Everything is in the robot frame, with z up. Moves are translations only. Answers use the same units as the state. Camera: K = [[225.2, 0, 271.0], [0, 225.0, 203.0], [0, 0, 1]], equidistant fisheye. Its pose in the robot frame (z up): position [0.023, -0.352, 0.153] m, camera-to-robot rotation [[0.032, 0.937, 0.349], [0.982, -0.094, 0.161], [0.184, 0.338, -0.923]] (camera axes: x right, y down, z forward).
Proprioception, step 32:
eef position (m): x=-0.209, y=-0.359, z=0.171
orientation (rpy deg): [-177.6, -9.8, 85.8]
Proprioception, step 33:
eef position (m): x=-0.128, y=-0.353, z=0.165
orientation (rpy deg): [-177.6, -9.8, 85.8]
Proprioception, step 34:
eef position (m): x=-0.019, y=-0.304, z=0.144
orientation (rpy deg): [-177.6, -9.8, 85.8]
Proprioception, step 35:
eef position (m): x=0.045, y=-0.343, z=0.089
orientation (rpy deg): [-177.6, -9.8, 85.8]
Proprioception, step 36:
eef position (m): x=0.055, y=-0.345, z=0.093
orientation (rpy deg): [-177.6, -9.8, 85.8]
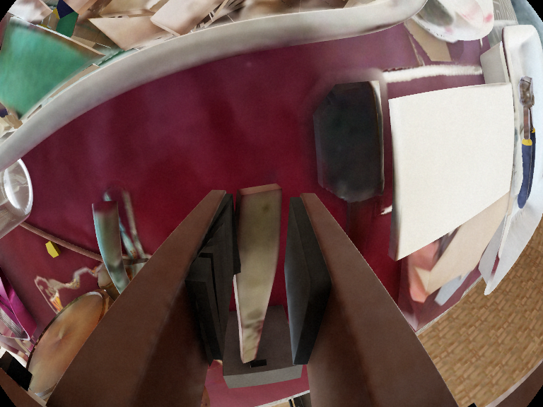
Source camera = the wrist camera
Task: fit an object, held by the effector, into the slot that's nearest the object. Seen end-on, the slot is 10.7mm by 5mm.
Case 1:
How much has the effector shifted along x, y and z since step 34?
x=0.074, y=-0.041, z=-0.051
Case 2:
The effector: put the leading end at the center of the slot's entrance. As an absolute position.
x=0.060, y=-0.339, z=0.095
